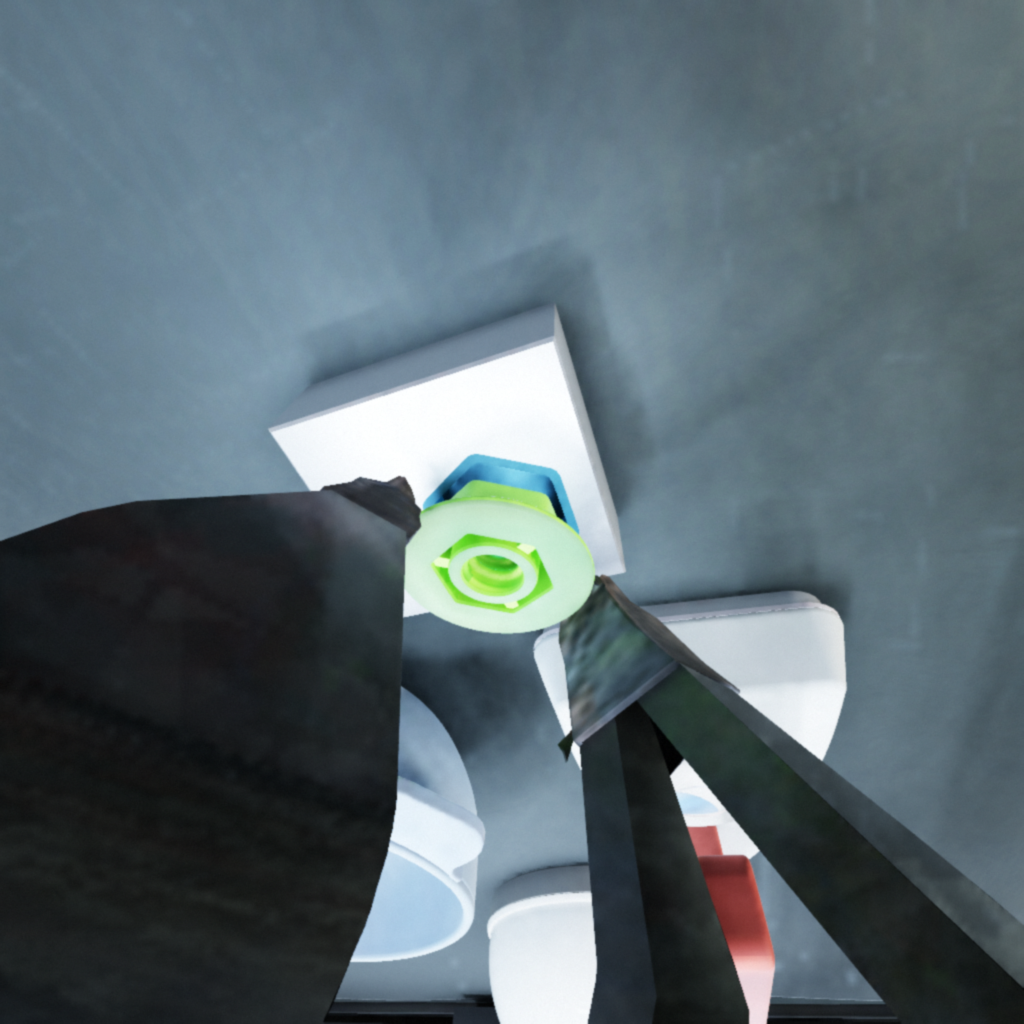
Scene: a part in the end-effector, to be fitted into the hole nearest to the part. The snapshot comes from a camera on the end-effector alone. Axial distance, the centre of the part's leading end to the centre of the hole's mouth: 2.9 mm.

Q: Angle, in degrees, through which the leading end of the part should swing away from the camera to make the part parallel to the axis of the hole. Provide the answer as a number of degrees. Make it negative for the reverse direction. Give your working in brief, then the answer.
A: Leading end at [499, 530]
10 mm back along its center line: [493, 568]
If it were straight, that would be at [495, 564]
The difference has a component of 4.7 px away from the camera
At about 4.02 px/mm, that's 4.7 / 4.02 = 1.2 mm
Its rear end leans asin(1.2 / 10) = 7° that way, so its leading end points toward the camera
So: 7
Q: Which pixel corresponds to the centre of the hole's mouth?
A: [501, 520]
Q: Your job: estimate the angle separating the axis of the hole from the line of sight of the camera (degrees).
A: 38 deg
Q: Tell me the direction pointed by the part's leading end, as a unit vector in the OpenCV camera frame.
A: [0.10, -0.68, 0.73]
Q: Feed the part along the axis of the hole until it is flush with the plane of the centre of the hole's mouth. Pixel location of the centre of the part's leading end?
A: [501, 521]
